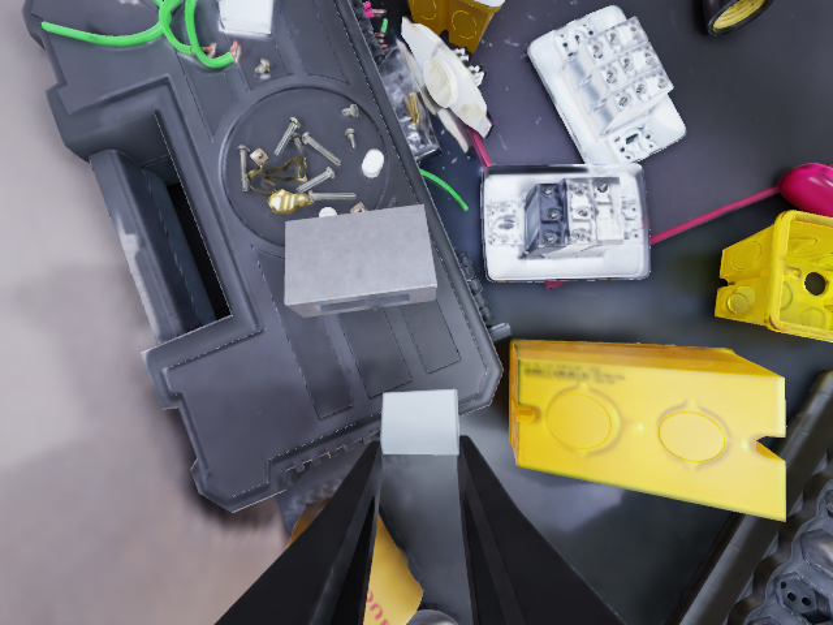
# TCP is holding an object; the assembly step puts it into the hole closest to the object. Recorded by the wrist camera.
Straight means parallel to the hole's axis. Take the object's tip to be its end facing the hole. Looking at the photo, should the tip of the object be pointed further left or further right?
It should be pointed further left.
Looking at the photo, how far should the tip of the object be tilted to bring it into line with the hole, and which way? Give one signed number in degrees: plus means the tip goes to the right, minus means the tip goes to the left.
-8°
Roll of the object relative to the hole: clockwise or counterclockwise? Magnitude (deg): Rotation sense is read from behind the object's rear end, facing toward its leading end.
counterclockwise, 16°
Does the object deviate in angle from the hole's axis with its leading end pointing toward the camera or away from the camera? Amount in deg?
away, 8°
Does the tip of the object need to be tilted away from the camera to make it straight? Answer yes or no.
no
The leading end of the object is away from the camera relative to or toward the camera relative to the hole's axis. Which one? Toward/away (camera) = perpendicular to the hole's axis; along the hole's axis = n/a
away
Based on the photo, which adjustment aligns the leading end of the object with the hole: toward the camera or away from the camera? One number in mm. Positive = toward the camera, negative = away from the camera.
15
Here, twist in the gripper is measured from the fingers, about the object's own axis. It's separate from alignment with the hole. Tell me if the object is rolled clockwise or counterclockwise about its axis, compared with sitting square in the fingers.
counterclockwise
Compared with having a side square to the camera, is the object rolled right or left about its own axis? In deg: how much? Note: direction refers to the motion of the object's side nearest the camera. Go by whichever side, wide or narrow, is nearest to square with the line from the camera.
left, 17°
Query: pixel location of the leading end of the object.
(419, 391)
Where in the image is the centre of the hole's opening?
(363, 303)
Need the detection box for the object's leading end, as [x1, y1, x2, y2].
[383, 389, 456, 394]
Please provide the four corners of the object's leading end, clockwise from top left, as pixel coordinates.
(383, 392), (455, 389), (456, 390), (385, 394)
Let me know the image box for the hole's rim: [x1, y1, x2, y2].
[313, 293, 409, 312]
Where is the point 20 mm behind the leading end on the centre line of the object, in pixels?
(418, 453)
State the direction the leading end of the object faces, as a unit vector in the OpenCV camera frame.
[0.01, -0.90, 0.44]
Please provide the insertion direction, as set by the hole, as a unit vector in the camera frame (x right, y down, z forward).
[-0.13, -0.94, 0.30]
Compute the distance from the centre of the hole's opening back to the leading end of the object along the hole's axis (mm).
31 mm
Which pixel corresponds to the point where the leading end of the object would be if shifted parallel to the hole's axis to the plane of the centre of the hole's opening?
(408, 312)
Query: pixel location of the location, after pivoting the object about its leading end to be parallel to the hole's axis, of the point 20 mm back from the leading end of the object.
(426, 451)
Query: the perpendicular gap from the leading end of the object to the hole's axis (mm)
22 mm
